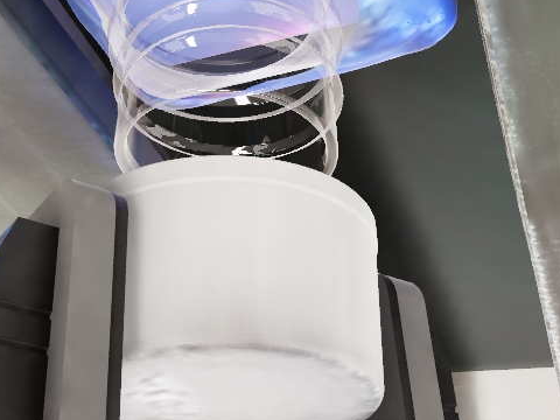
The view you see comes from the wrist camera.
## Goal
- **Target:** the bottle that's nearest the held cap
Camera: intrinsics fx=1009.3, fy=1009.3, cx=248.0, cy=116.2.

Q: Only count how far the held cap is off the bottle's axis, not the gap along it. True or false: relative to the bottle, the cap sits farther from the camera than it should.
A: False
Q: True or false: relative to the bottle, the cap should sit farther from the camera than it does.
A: True
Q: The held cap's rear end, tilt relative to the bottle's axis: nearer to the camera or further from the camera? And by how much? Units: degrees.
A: 2° further
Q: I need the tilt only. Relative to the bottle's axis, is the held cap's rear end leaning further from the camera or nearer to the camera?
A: further
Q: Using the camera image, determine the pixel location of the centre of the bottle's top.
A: [225, 160]
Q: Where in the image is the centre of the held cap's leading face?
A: [224, 235]
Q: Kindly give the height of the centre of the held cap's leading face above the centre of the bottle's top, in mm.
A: 16.4
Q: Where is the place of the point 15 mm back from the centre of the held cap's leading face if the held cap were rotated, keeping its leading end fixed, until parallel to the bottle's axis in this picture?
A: [223, 338]
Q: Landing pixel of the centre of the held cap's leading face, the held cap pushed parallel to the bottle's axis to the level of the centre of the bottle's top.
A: [224, 136]
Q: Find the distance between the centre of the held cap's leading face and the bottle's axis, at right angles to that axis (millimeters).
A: 5.9
